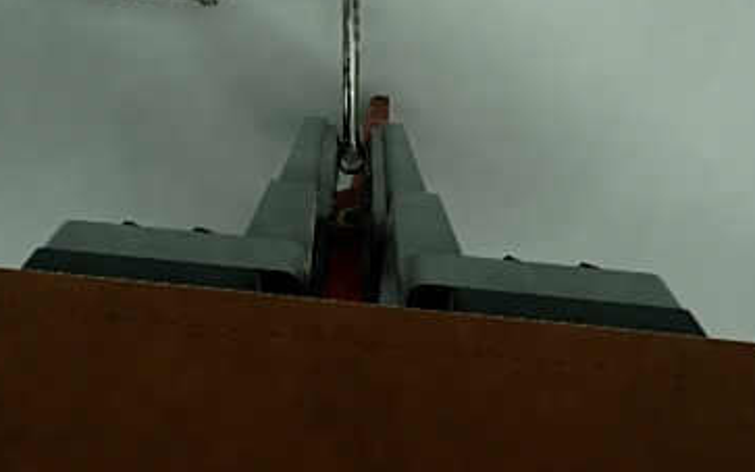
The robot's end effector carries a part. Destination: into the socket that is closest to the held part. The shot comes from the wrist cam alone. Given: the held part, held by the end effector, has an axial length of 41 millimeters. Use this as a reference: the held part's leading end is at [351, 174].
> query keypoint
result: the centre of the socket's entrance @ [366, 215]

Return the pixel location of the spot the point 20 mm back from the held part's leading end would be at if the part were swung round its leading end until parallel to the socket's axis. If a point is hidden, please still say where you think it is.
[334, 80]
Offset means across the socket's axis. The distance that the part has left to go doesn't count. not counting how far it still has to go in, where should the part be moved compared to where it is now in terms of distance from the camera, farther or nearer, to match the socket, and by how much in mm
nearer, 2.2 mm
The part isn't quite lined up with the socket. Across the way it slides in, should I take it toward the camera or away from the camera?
toward
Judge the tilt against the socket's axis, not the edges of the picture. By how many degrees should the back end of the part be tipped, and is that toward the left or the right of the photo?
9°, toward the left.
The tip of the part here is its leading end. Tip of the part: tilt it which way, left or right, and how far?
9° to the right
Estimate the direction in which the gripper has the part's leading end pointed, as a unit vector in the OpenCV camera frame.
[0.02, 0.96, 0.27]
